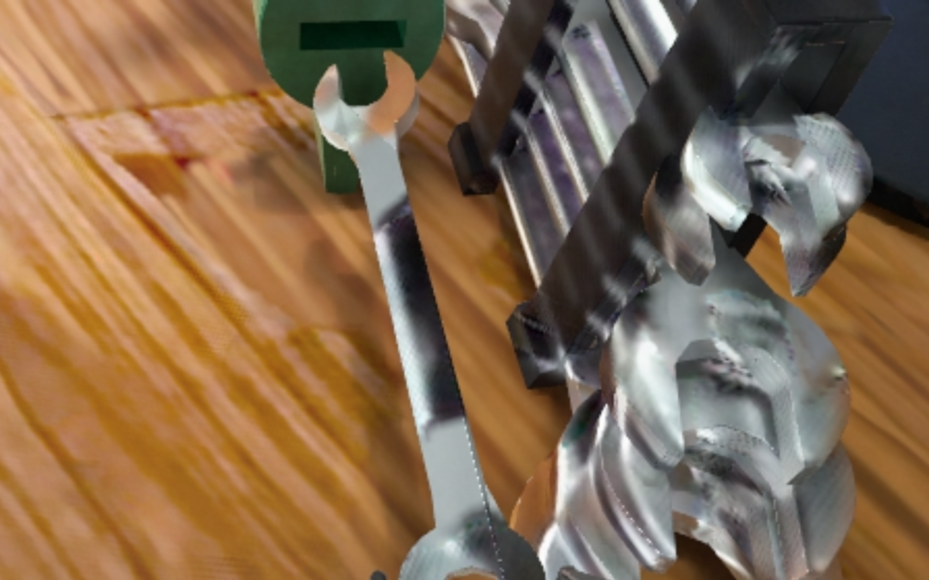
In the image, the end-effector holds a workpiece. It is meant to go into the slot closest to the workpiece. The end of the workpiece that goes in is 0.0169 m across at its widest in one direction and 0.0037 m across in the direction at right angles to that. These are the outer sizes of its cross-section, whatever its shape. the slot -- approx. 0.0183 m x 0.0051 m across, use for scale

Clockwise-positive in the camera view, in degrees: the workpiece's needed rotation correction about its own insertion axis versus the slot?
18°
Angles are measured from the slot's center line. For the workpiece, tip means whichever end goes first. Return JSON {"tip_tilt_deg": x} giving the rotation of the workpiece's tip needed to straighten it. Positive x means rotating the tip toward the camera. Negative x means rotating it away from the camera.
{"tip_tilt_deg": -6}
